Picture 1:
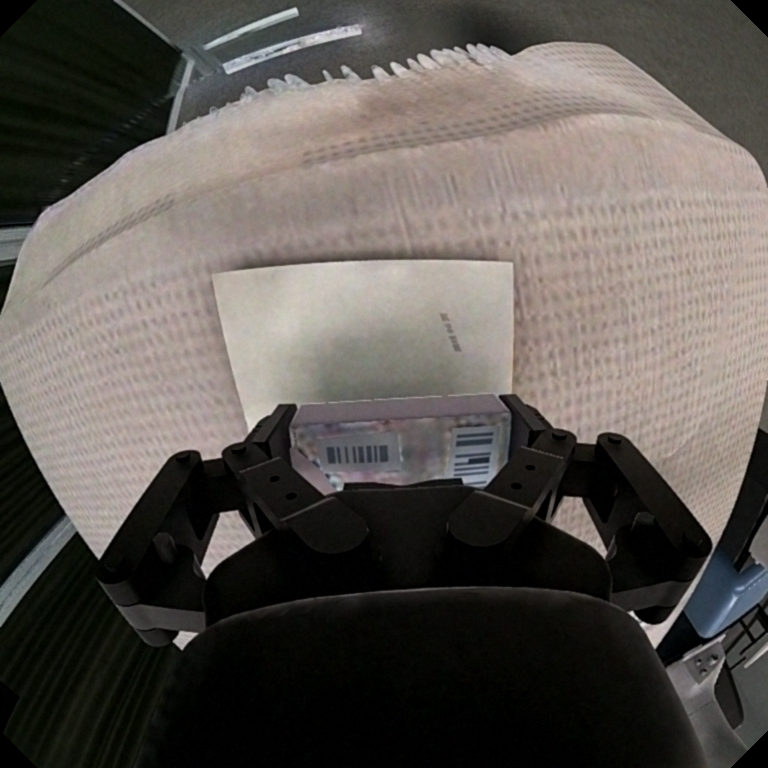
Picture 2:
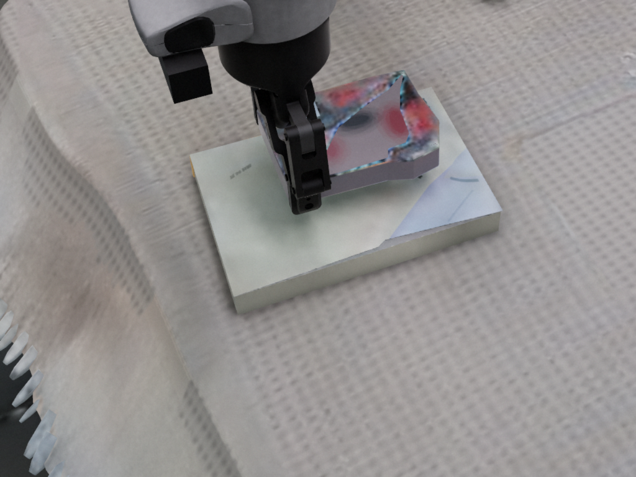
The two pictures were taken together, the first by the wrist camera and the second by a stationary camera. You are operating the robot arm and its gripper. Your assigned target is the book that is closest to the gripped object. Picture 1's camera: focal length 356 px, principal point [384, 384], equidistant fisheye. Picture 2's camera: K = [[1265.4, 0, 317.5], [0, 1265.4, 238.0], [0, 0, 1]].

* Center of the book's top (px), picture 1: [378, 459]
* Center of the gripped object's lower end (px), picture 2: [354, 148]
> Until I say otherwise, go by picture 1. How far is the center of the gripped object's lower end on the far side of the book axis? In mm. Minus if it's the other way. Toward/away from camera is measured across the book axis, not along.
15
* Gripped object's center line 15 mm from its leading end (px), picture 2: [353, 134]
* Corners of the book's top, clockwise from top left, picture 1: [212, 275], [513, 247], [491, 571], [293, 582]
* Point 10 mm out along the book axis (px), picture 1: [377, 470]
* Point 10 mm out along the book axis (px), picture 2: [338, 175]
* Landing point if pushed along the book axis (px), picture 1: [394, 482]
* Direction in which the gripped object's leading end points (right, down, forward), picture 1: [-0.02, -0.33, 0.94]
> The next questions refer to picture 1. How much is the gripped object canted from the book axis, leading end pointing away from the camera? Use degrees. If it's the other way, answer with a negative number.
1
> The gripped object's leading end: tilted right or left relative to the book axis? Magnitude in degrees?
1° left
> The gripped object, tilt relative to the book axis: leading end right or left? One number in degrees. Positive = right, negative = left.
-1
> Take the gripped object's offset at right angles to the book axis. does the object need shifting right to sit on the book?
no
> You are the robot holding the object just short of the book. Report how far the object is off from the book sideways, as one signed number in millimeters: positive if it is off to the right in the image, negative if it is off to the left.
+9 mm
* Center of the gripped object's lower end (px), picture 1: [396, 512]
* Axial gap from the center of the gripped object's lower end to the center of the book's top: 26 mm
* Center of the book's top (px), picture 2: [338, 184]
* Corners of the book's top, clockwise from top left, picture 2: [180, 156], [431, 86], [506, 213], [234, 296]
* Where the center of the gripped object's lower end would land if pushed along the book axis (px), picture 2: [354, 171]
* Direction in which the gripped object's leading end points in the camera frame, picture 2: [0.06, 0.63, 0.78]
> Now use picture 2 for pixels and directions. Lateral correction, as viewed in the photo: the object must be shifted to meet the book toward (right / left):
Left
